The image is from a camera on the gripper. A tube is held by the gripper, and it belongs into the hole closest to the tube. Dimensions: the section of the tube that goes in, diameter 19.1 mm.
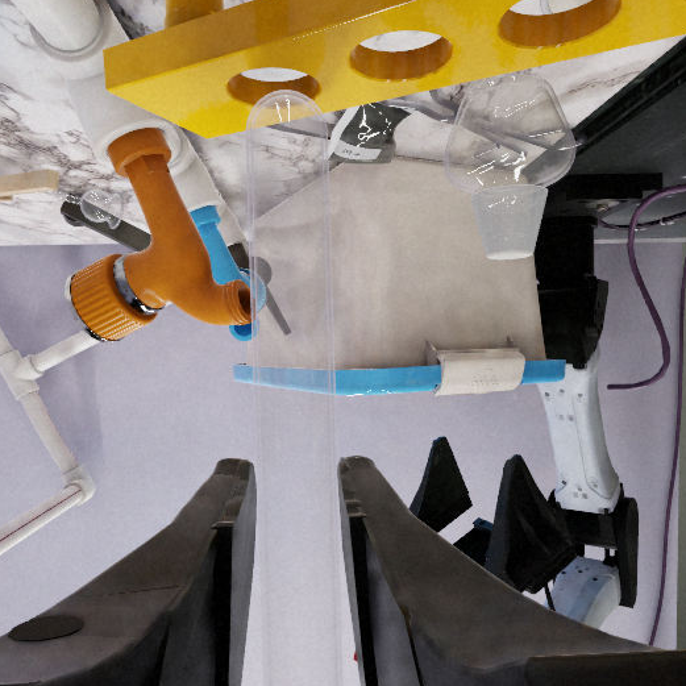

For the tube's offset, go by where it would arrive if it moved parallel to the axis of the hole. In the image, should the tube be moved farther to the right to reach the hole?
No
